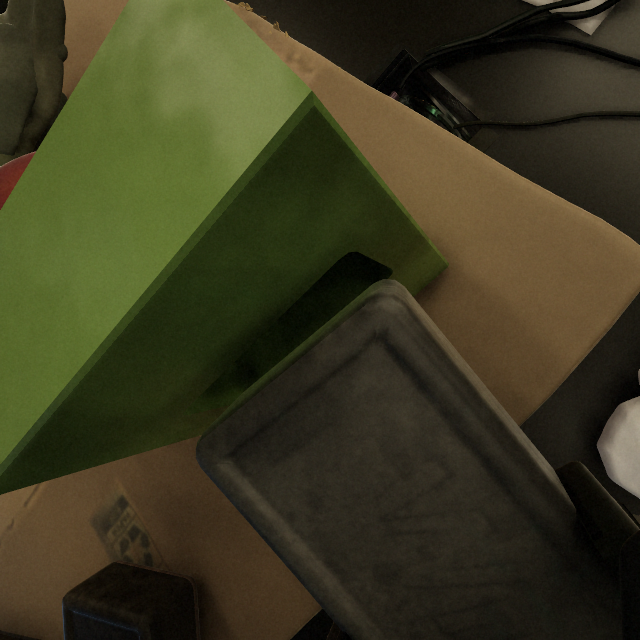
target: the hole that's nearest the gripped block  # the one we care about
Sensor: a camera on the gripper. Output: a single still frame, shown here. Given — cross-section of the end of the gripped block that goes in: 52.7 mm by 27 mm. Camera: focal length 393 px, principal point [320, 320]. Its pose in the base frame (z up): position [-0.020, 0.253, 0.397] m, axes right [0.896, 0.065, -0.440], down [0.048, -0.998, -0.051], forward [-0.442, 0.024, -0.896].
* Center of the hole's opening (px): [292, 340]
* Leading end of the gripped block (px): [292, 350]
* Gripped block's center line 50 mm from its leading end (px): [440, 525]
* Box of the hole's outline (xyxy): [178, 245, 395, 416]
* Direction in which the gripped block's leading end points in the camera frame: [-0.64, -0.77, -0.05]
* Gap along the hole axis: 6 mm
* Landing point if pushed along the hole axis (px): [278, 330]
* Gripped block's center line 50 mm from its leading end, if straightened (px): [452, 579]
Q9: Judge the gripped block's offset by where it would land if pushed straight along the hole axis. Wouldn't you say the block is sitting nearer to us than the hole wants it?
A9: Yes
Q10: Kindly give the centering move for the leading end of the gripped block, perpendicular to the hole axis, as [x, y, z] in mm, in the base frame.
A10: [-2.4, -2.3, -10.6]
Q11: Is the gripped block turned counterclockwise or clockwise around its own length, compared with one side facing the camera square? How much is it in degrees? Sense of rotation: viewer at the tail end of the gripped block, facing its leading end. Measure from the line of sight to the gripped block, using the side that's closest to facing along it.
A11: Counterclockwise, 21°
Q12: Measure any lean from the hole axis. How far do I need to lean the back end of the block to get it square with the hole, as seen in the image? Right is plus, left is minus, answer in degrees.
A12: -5°
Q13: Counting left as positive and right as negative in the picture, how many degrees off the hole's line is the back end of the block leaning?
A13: -5°
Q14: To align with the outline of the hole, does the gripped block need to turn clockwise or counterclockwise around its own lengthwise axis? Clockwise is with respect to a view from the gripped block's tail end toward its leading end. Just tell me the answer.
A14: Counterclockwise
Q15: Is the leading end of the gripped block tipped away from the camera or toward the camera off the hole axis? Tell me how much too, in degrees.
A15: Toward, 21°
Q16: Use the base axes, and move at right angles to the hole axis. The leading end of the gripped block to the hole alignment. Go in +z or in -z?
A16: -z
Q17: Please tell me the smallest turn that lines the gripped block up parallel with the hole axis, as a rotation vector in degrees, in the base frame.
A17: [-15, -15, 4]
